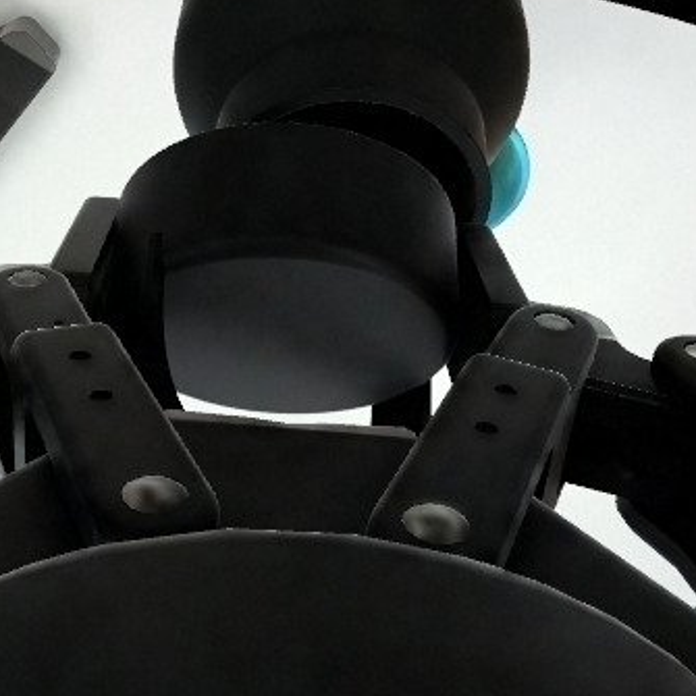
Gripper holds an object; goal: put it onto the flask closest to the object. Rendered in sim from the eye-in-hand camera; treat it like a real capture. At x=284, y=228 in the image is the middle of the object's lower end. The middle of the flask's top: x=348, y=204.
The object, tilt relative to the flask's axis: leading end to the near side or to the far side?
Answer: Near side
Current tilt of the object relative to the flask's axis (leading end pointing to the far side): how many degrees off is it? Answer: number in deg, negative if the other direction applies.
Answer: -13
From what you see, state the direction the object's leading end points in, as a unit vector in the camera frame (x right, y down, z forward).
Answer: [0.07, -0.85, 0.52]
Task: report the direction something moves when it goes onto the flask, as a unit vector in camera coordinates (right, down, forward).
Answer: [0.09, -0.71, 0.69]
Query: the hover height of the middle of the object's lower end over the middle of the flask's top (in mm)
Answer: 7.9
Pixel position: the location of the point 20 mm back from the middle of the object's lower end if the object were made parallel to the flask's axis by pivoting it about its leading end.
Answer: x=278, y=309
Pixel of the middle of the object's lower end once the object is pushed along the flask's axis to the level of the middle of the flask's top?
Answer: x=286, y=199
